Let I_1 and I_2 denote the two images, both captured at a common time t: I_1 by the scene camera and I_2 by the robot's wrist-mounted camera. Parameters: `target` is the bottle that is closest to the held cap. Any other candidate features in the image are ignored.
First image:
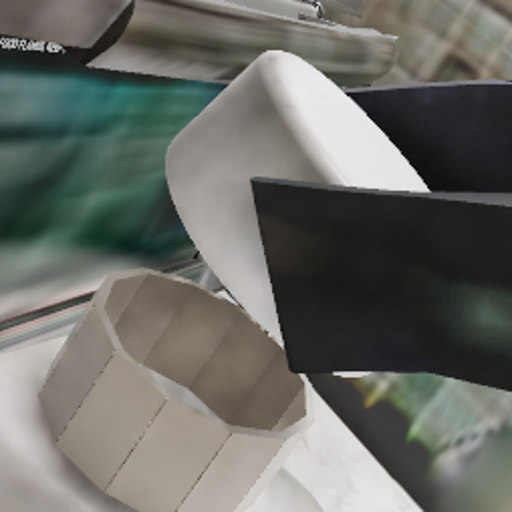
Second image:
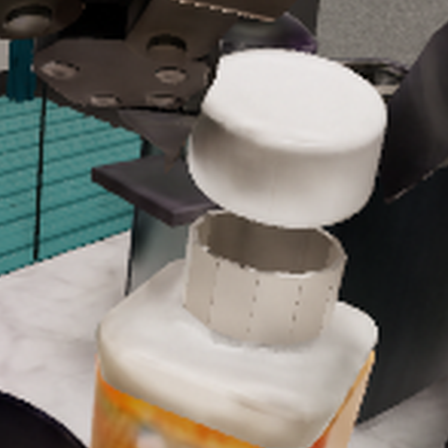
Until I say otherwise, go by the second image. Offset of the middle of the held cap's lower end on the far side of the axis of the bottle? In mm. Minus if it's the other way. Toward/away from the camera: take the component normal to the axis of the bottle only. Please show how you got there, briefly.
The second image: leading end at [280, 171], bottle at [268, 240]
The first image: leading end at [270, 257], bottle at [210, 348]
Let g be the gap along the axis, d the offset away from the second image's camera, and s the offset to the right in the second image
s ≈ -0.1 mm
In the second image it looks 15.7 mm out along the axis: 0.92 g + 0.4 d = 15.7
In the first image it looks -0.2 mm across the axis (right is positive): -1.0 d + 0.01 s = -0.2
Solving: g = 17.0 mm, d = 0.2 mm
So: +0.2

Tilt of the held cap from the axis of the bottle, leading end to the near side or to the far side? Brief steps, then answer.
If it were straight, the held cap would be seen about 71° from end-on
It's seen about 56° from end-on
Its back end leans 71 - 56 = 15° to the near side, so its leading end points to the far side
So: Far side
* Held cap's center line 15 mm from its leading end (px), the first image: [349, 190]
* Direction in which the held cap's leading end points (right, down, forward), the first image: [-0.73, 0.62, 0.27]
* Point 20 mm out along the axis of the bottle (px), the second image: [282, 159]
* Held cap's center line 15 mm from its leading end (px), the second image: [290, 115]
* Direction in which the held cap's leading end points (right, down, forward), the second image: [-0.05, 0.69, 0.72]
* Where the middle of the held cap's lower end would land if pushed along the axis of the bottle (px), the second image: [267, 239]
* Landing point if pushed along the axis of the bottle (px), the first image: [208, 347]
